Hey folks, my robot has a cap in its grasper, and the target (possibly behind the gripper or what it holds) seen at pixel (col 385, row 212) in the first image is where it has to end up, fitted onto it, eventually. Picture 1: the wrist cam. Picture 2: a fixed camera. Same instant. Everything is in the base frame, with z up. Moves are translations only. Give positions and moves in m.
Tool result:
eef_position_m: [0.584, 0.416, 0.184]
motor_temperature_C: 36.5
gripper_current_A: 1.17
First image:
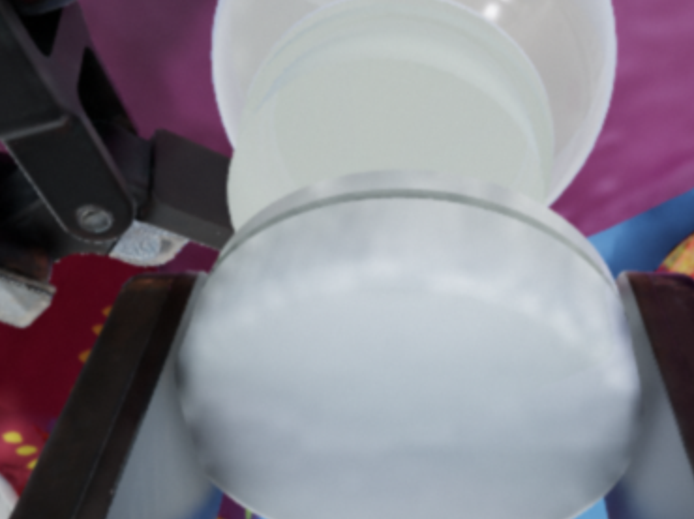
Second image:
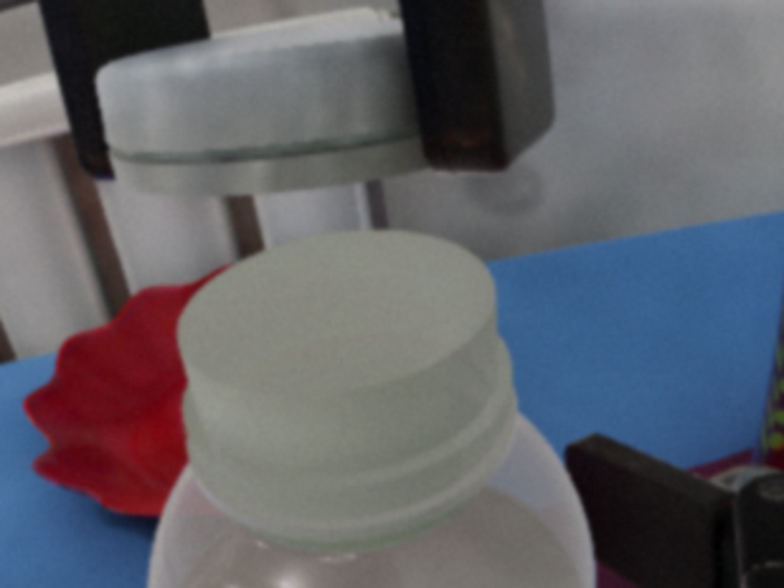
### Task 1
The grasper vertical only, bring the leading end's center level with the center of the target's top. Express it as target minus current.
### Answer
[0.000, 0.000, -0.016]
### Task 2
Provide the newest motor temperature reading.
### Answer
36.5 C
